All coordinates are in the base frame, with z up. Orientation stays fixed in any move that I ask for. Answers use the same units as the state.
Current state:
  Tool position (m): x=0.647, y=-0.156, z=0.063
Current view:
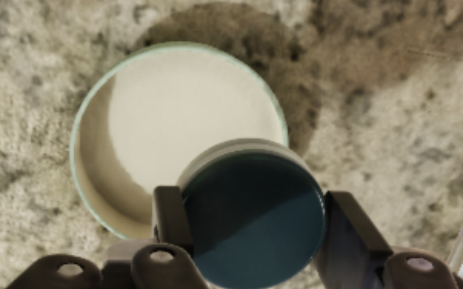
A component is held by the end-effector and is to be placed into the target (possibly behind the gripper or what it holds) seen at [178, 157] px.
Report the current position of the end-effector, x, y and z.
x=0.647, y=-0.156, z=0.063

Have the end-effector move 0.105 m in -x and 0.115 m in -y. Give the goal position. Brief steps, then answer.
Now at x=0.647, y=-0.156, z=0.063
Move by x=-0.105, y=-0.115, z=0.000
x: 0.647 - 0.105 = 0.542
y: -0.156 - 0.115 = -0.271
z: 0.063 + 0.000 = 0.063
Final answer: x=0.542, y=-0.271, z=0.063
